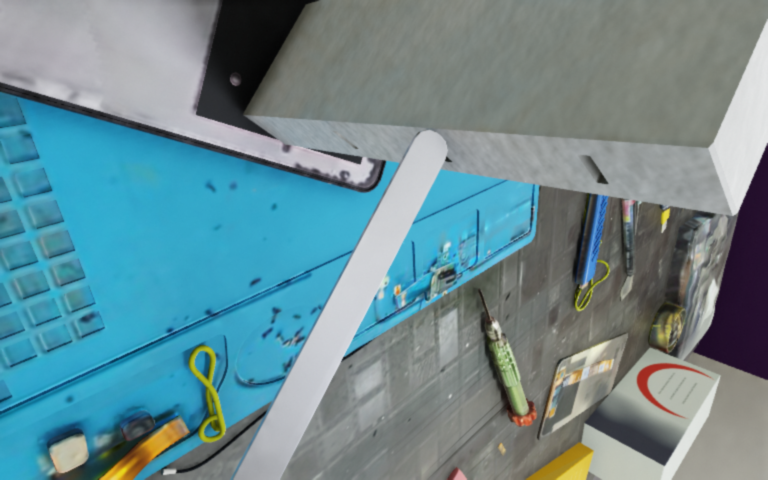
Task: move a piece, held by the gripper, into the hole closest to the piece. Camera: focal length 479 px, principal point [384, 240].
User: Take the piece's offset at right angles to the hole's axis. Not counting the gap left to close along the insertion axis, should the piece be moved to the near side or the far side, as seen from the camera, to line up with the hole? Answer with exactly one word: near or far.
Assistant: far
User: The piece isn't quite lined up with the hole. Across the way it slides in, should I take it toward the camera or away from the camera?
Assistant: away
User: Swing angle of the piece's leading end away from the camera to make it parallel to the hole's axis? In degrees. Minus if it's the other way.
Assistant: 0.9
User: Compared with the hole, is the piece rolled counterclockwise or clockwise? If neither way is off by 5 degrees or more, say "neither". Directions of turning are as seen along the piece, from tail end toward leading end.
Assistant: counterclockwise
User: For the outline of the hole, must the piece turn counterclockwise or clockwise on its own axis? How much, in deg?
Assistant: clockwise, 17.1 degrees
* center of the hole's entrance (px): [438, 151]
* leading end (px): [437, 133]
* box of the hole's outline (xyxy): [422, 139, 453, 162]
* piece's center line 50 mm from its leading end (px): [294, 406]
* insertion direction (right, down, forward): [0.46, -0.88, 0.11]
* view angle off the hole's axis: 71.2 degrees
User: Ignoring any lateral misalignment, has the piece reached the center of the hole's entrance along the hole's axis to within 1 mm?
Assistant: yes
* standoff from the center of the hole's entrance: 0.04 cm
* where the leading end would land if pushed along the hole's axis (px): [438, 131]
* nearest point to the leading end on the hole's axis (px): [437, 153]
